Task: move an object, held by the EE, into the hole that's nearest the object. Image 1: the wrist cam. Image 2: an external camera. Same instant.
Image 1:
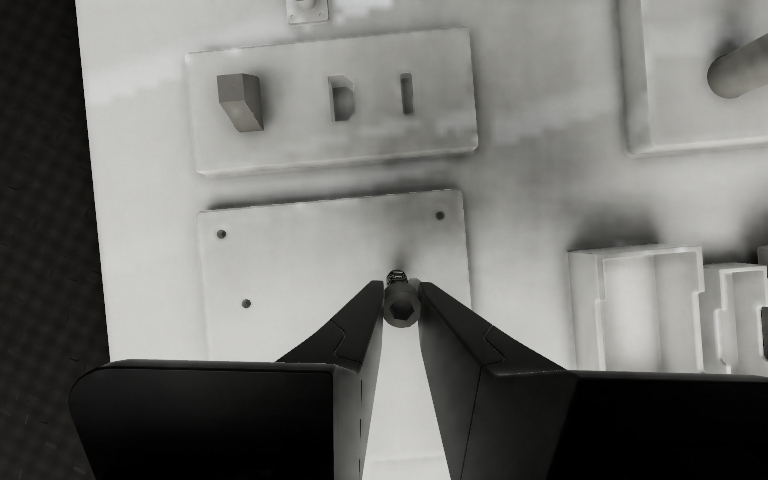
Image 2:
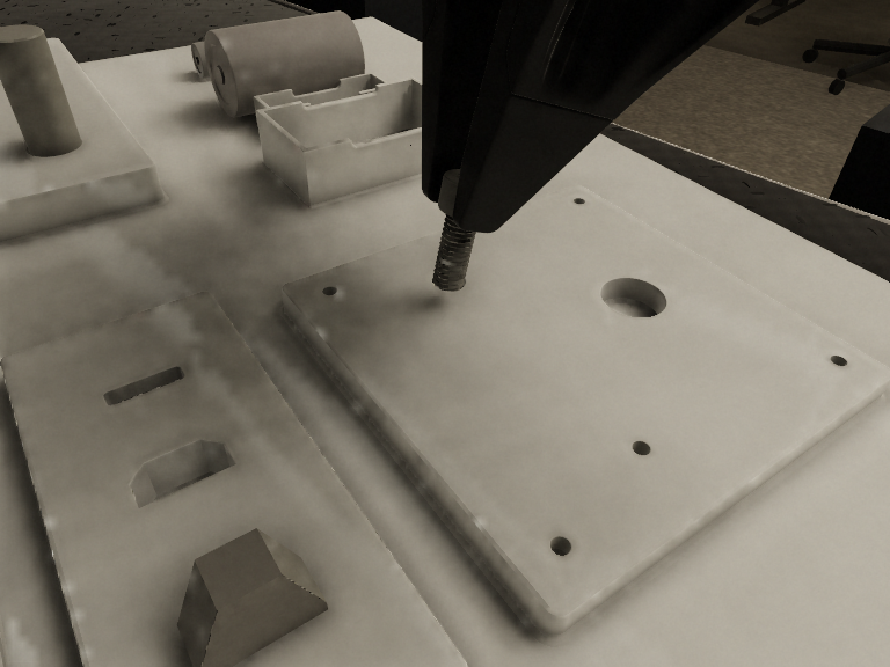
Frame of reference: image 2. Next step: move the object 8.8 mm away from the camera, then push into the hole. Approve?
Not yet. Swing the object's back end 9 degrees left and 8 degrees towards the camera, pivoting on its leading end. Then make that move, and guide it straight in.
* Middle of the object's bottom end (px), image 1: (396, 279)
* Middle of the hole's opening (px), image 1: (414, 289)
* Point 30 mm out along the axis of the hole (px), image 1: (421, 304)
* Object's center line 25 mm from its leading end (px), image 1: (401, 305)
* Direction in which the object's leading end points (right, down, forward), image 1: [-0.02, -0.22, 0.98]
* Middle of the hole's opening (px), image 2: (449, 280)
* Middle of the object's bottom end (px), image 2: (447, 283)
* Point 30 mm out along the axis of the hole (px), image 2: (453, 180)
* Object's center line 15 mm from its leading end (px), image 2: (459, 230)
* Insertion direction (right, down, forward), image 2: [-0.03, 0.76, 0.65]
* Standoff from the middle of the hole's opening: 5.5 mm
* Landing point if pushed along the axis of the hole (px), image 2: (446, 300)
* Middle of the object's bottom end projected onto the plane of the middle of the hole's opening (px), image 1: (396, 277)
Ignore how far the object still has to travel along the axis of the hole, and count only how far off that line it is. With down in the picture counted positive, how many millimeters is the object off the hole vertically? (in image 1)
-4.9 mm
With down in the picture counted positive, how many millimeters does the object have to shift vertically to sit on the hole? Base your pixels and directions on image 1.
4.9 mm
